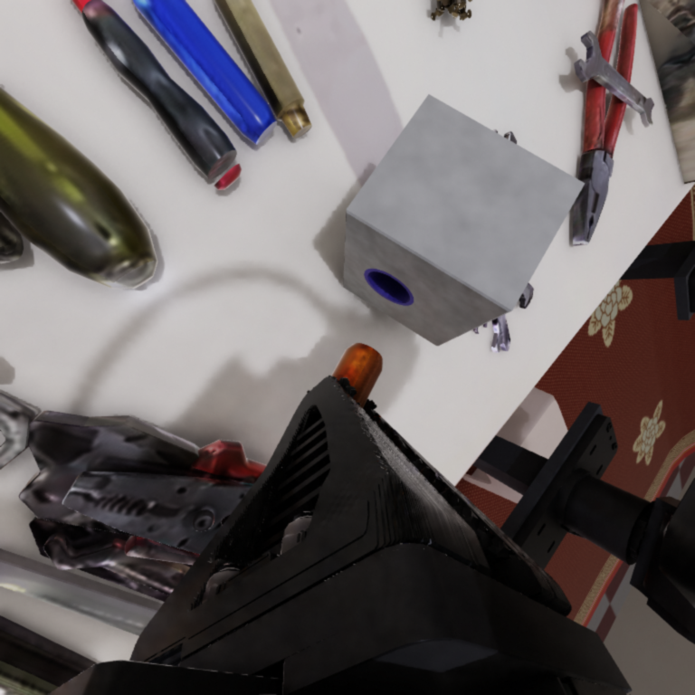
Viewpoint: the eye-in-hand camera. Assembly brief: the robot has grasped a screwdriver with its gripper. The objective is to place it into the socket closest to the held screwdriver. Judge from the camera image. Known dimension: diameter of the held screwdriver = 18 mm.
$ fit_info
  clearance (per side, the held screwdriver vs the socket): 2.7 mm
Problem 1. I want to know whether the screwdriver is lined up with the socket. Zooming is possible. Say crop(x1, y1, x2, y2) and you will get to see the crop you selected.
crop(290, 200, 470, 380)
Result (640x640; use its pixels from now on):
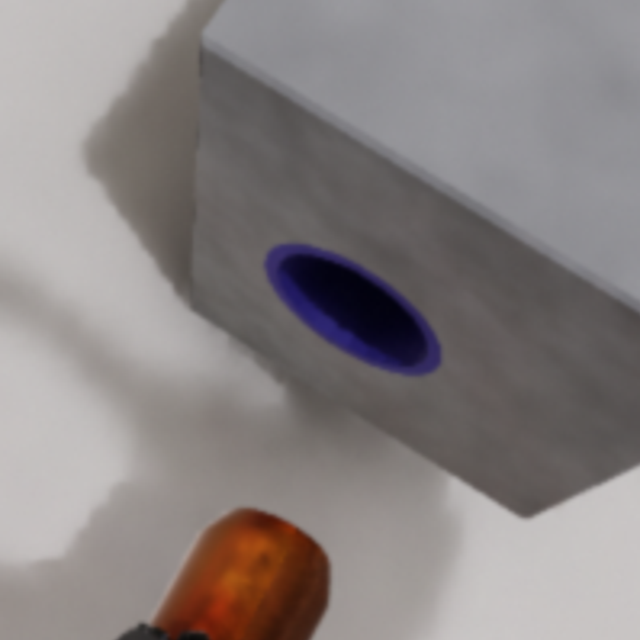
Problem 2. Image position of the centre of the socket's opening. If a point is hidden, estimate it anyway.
[351, 312]
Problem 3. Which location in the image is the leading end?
[276, 543]
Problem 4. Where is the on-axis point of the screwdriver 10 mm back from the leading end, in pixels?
[238, 614]
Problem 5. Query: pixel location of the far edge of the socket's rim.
[335, 341]
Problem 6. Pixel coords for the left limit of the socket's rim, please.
[275, 264]
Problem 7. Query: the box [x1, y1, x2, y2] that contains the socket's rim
[276, 254, 428, 366]
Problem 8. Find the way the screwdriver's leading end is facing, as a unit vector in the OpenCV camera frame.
[0.45, -0.81, 0.38]
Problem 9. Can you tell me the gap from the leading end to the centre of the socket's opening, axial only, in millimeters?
33 mm
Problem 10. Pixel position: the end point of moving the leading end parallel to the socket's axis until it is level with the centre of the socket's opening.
[417, 323]
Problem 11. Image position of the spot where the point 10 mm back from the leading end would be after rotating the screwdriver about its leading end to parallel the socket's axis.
[230, 614]
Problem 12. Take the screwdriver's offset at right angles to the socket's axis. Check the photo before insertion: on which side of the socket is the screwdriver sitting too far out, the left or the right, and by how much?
The right, 8 mm
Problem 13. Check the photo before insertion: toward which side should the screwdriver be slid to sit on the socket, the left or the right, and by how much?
The left, 8 mm
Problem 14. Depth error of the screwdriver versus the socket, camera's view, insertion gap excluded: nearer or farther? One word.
nearer
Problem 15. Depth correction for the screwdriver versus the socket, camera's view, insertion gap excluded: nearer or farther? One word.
farther
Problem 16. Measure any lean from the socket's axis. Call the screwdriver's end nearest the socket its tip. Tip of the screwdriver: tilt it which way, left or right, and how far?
4° to the right
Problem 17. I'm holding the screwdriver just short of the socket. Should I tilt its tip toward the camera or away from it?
Toward the camera.
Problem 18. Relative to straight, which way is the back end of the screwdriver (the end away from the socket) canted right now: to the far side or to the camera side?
Camera side
